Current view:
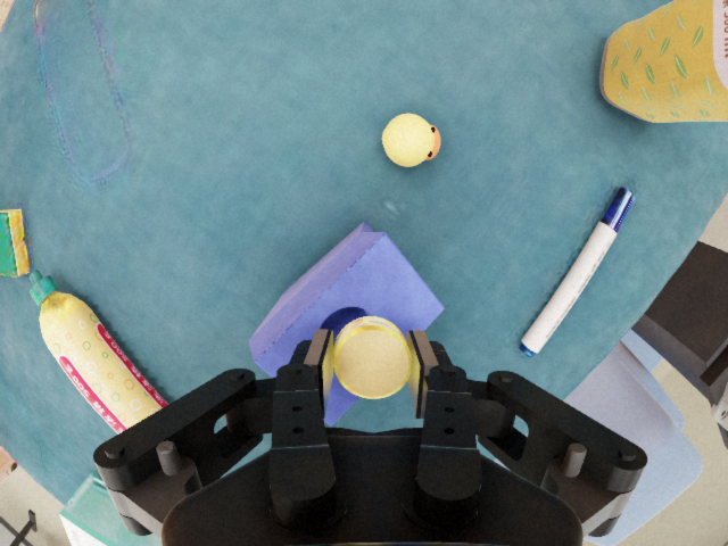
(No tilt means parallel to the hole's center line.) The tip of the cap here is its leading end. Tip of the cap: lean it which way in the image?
Left
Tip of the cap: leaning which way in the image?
Right
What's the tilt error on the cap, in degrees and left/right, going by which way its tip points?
21° right
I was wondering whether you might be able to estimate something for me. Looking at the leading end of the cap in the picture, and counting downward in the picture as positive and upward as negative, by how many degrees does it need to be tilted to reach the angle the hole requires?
-6°
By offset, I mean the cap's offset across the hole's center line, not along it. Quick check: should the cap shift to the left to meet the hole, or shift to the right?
It should shift to the left.
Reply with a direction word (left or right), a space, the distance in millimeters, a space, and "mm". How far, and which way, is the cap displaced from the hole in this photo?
right 2.4 mm
